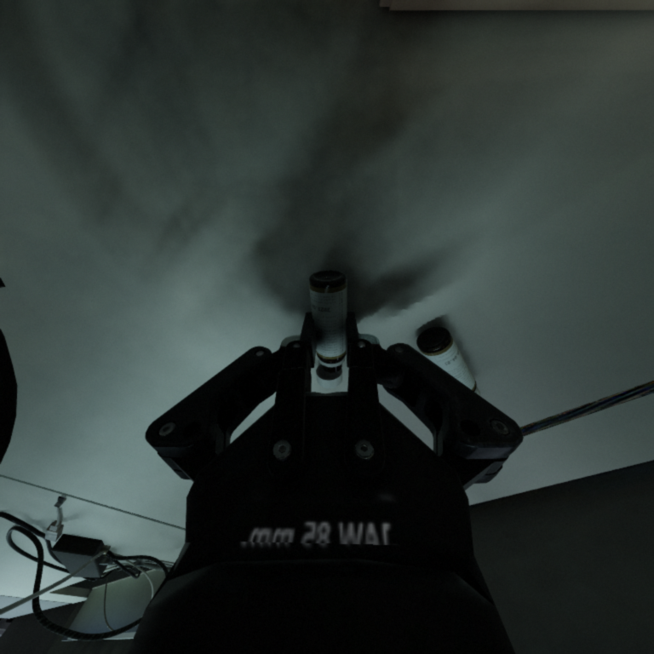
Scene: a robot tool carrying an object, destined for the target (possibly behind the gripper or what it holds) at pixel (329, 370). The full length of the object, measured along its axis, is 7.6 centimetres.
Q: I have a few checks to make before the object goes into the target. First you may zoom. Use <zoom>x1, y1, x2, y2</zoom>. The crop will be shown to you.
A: <zoom>280, 290, 400, 410</zoom>
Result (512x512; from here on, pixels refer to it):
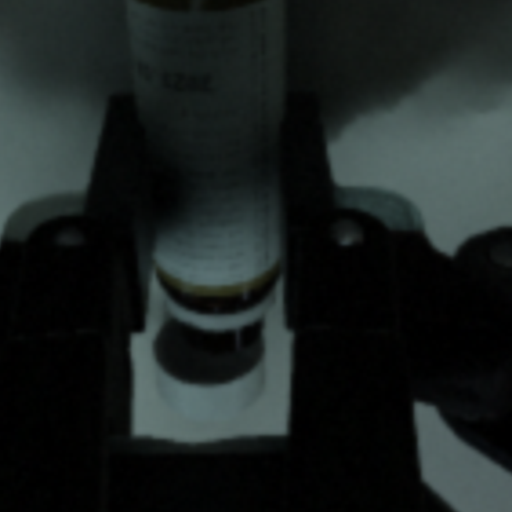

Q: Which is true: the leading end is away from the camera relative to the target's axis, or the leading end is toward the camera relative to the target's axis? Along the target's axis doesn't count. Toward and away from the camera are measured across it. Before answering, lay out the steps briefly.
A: Leading end at (221, 323), target at (208, 344)
Gap along the axis ≈ 3.4 mm
Pushed straight in, it lands at (222, 336)
Its miss has a component of 6.9 px away from the camera
Scale that way ≈ 3.67 px/mm
Offset = 6.9 / 3.67 = 1.9 mm
Answer: Away

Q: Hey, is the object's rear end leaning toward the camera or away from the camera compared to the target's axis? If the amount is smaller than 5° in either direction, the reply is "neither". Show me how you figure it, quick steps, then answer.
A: If it were straight, the object would be seen about 47° from end-on
It's seen about 46° from end-on
Its rear end leans 47 - 46 = 1° toward the camera, so its leading end points away from the camera
Answer: neither

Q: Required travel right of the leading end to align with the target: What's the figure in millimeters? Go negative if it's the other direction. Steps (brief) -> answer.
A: Leading end at (221, 323), target at (208, 344)
Gap along the axis ≈ 3.4 mm
Pushed straight in, it lands at (222, 336)
Its miss has a component of 13.7 px right
Scale that way ≈ 5.18 px/mm
Offset = 13.7 / 5.18 = 2.6 mm
Answer: -2.6
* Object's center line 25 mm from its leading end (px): (216, 219)
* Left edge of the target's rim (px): (162, 346)
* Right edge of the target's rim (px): (255, 341)
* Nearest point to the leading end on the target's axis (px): (208, 331)
